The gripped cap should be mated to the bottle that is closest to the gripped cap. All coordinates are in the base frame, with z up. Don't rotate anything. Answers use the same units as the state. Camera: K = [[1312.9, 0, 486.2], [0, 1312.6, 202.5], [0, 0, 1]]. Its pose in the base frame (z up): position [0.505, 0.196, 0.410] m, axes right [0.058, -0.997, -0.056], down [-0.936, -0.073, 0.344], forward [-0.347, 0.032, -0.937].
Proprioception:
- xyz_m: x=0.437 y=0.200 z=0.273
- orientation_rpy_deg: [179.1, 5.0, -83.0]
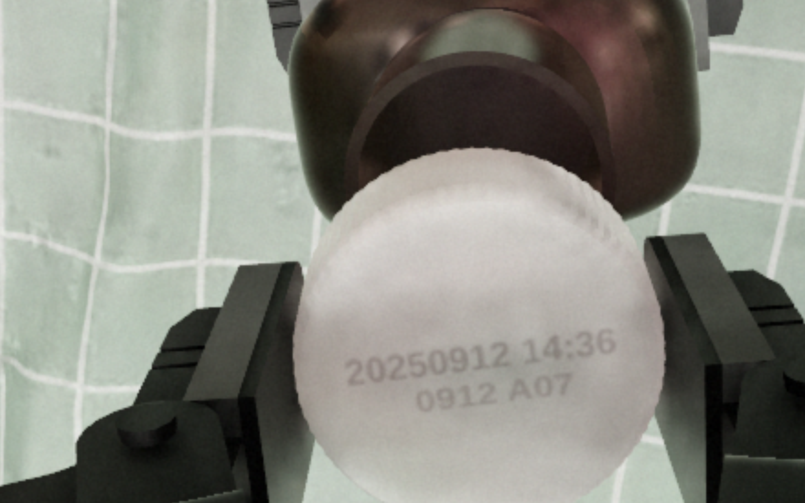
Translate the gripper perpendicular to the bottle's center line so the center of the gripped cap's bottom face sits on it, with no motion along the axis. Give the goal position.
x=0.448 y=0.201 z=0.273
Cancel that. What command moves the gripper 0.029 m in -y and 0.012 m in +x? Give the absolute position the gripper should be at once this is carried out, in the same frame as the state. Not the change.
x=0.449 y=0.171 z=0.273
